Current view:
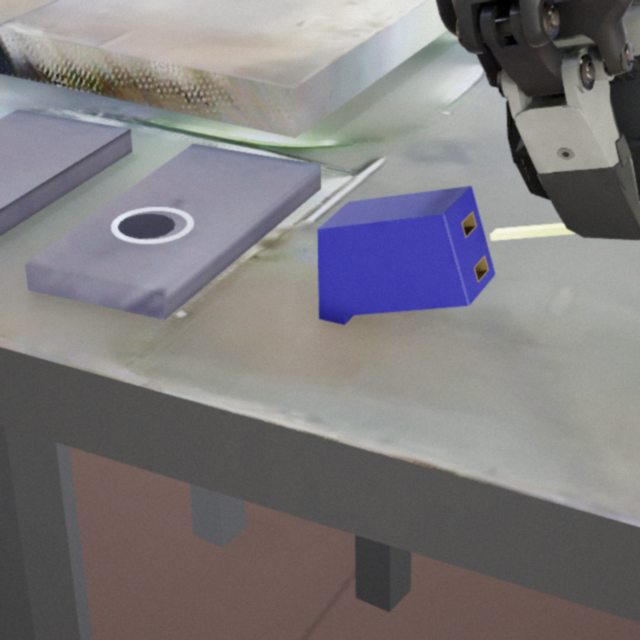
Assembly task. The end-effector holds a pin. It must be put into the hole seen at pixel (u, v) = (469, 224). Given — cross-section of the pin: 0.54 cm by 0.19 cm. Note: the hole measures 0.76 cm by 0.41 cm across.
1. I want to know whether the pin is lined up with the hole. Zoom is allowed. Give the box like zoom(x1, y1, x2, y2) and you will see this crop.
zoom(420, 140, 580, 300)
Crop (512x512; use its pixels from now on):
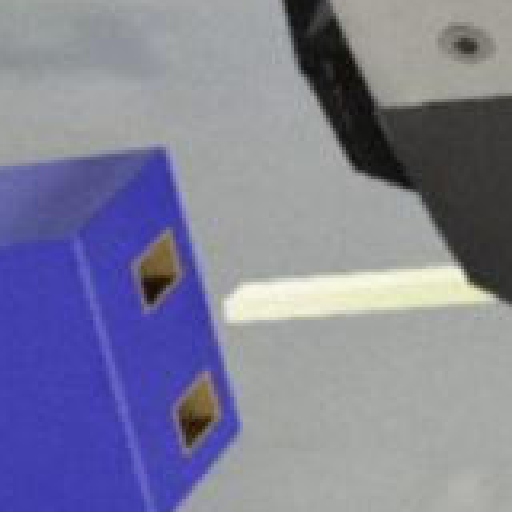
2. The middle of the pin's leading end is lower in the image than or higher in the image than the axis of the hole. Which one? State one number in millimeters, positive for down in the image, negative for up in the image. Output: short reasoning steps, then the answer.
Leading end at (236, 302), hole at (157, 270)
Gap along the axis ≈ 2.5 mm
Pushed straight in, it lands at (211, 305)
Its miss has a component of 41.0 px down in the image
Scale that way ≈ 11.29 px/mm
Offset = 41.0 / 11.29 = 3.6 mm
Answer: 3.6
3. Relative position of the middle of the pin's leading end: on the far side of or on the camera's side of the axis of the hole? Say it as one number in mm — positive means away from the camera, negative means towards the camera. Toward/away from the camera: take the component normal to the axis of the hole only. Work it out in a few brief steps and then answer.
Leading end at (236, 302), hole at (157, 270)
Gap along the axis ≈ 2.5 mm
Pushed straight in, it lands at (211, 305)
Its miss has a component of 49.5 px away from the camera
Scale that way ≈ 4.8 px/mm
Offset = 49.5 / 4.8 = 10.3 mm
Answer: 10.3
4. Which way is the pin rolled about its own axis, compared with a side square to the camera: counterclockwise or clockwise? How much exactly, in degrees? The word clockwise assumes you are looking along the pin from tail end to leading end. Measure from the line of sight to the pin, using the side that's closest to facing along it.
Counterclockwise, 16°
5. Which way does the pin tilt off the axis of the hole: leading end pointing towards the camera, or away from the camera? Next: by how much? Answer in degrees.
Towards, 1°
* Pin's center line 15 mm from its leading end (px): (393, 289)
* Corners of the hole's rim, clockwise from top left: (167, 232), (179, 274), (147, 309), (135, 266)
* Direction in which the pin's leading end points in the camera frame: [-0.86, 0.05, 0.51]
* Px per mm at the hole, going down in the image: 11.4
